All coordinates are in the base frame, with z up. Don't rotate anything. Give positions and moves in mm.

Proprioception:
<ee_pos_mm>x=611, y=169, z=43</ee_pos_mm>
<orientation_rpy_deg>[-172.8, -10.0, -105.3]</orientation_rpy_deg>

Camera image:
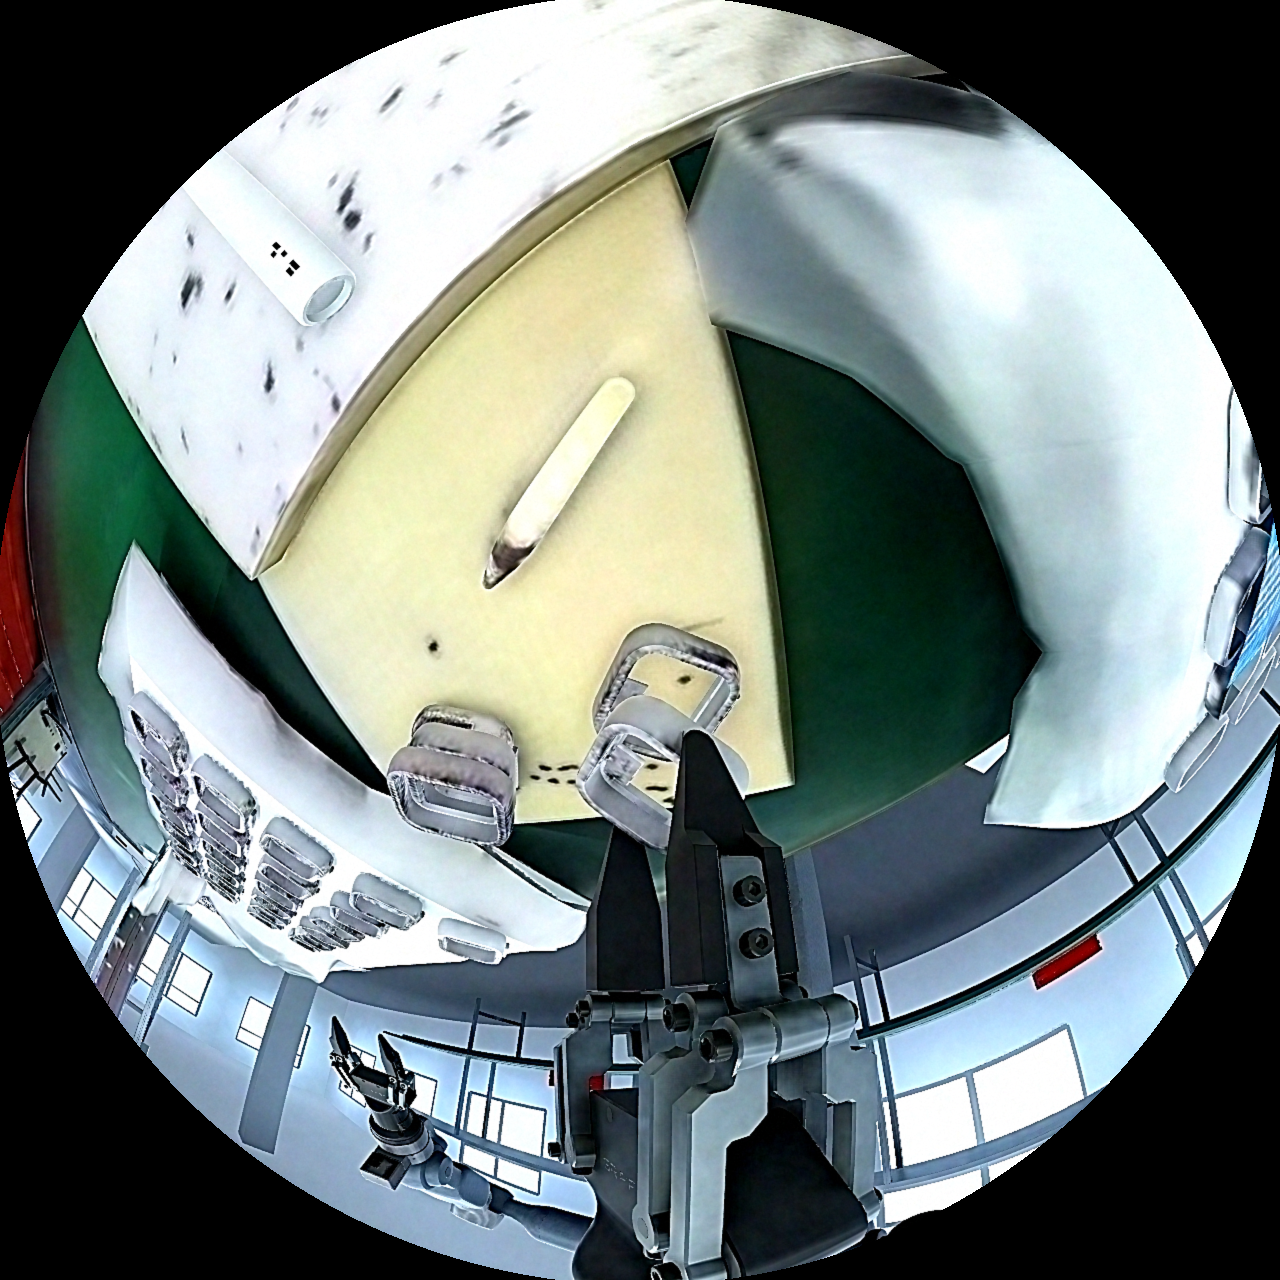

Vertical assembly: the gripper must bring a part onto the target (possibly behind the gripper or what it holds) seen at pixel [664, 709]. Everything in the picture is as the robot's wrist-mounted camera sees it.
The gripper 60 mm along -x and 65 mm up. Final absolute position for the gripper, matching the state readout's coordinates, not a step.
x=551, y=169, z=108
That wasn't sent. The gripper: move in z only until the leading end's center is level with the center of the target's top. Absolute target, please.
x=611, y=169, z=17
